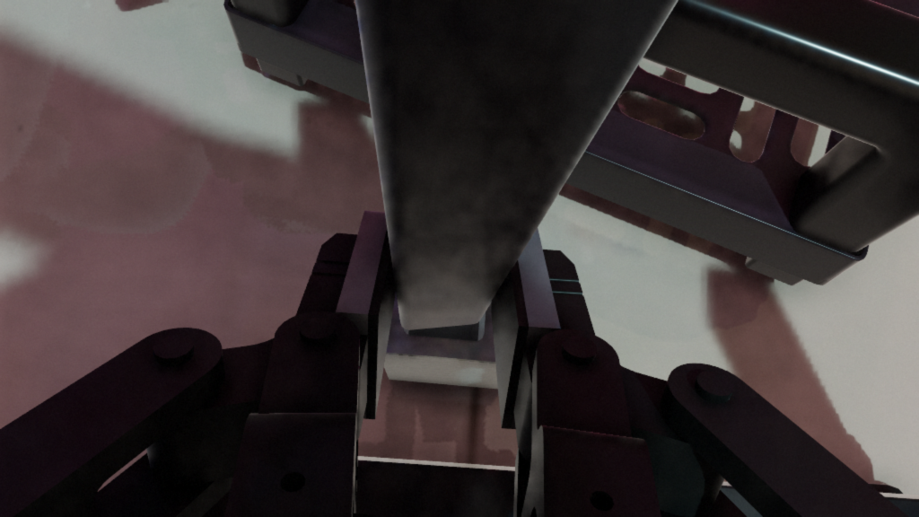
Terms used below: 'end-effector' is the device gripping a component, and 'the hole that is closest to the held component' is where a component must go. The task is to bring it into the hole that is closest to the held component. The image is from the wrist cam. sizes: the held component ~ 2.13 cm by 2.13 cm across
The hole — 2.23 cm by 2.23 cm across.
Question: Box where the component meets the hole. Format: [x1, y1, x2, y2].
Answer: [310, 80, 570, 340]
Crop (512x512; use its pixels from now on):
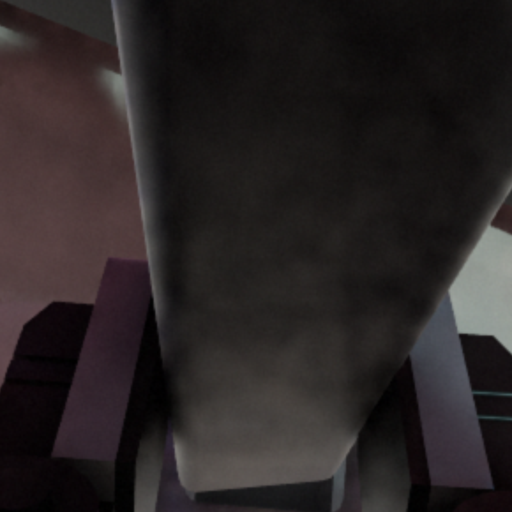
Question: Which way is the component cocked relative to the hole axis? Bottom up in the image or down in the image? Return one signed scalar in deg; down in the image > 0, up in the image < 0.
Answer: -4
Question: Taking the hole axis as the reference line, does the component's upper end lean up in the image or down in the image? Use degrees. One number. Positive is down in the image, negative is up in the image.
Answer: +4
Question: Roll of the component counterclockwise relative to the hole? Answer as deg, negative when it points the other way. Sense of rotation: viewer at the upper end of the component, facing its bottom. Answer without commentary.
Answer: +11
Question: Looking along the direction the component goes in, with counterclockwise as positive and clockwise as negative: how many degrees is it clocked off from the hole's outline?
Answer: 11°
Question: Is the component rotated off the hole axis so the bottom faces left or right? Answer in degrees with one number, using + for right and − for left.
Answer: -1
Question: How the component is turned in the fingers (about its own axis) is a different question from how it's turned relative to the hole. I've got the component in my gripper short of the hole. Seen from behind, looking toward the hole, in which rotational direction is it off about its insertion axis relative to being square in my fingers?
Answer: Counter-clockwise
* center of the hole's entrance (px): [269, 431]
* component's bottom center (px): [252, 408]
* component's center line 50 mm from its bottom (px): [269, 307]
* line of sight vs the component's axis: 12°
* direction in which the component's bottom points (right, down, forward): [-0.06, 0.24, 0.97]
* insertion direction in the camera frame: [-0.04, 0.31, 0.95]
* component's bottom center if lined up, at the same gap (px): [271, 411]
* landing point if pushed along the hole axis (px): [251, 428]
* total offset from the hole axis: 2.5 mm
